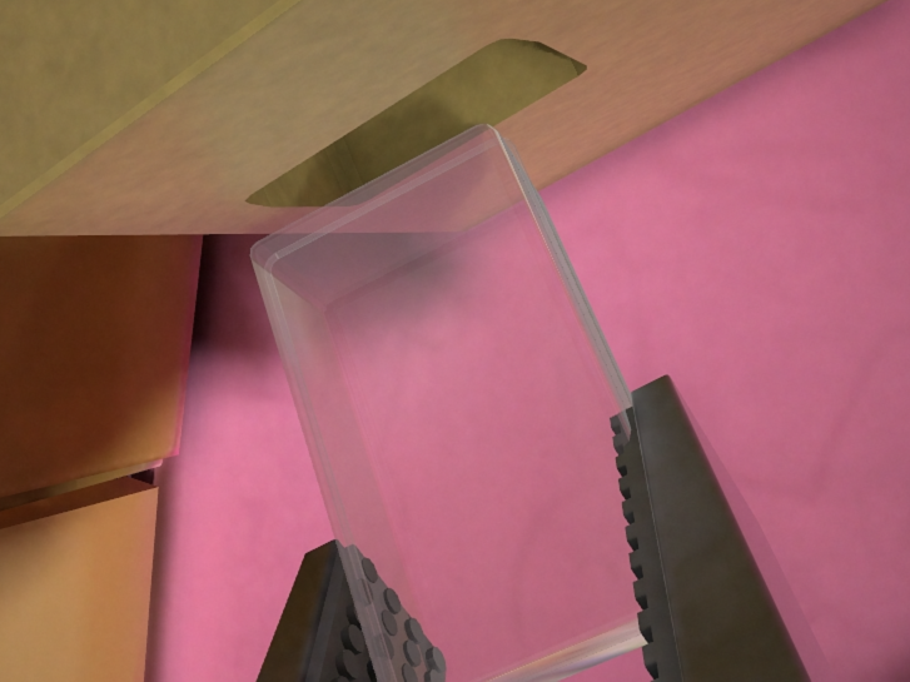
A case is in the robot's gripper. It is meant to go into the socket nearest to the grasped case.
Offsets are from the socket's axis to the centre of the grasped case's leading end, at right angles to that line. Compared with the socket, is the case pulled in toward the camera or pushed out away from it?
Pushed out
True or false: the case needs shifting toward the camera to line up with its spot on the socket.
True
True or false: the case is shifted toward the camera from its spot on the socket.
False
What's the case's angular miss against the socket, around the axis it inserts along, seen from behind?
16 degrees clockwise
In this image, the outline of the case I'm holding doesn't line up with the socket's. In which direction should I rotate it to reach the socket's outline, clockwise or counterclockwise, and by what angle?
Counterclockwise, 16°.
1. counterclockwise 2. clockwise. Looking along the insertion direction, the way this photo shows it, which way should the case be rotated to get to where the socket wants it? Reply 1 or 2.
1
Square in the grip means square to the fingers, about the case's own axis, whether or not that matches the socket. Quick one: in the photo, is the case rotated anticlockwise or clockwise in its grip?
It's rotated clockwise in its grip.
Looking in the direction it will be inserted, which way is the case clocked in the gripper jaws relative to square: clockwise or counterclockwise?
Clockwise
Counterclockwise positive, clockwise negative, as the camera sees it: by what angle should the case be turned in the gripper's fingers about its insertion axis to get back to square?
5°
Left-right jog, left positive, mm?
-6.9 mm
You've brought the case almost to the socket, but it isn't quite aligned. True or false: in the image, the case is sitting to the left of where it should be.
True
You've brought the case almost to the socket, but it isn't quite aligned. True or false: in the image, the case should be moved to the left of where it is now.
False
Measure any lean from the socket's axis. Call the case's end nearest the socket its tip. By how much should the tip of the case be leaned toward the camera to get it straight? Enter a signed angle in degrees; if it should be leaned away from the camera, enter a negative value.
19°
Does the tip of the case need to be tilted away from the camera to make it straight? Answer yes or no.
no
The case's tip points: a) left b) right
b
